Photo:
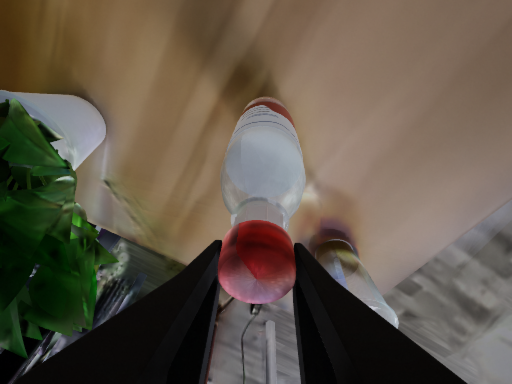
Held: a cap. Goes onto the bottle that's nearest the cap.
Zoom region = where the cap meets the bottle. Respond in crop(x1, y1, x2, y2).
crop(200, 160, 340, 300)
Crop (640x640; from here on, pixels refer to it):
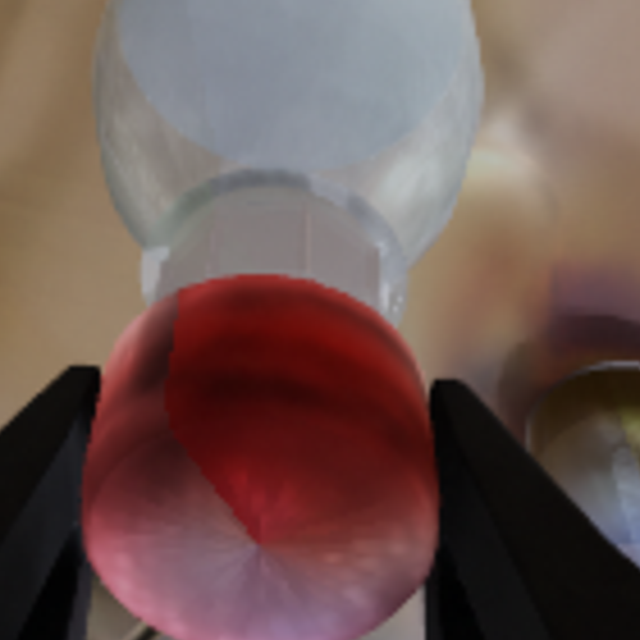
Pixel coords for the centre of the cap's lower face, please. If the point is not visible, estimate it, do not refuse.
(264, 408)
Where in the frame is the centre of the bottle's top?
(267, 366)
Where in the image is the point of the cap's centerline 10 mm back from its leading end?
(262, 484)
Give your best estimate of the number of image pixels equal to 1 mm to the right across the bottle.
9.2
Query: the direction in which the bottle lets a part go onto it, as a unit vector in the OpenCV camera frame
[0.05, -0.50, 0.86]
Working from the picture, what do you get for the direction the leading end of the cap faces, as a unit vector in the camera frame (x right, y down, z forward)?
[0.03, -0.50, 0.87]
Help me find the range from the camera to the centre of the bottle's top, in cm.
13.2 cm
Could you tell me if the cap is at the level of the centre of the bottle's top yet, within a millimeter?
no
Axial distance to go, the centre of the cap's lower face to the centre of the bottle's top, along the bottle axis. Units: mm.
11.7 mm
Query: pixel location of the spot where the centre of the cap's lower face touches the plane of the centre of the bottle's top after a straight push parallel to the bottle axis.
(268, 332)
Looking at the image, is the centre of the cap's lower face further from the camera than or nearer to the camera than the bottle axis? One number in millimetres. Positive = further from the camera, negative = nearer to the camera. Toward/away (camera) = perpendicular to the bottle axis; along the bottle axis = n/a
-4.7
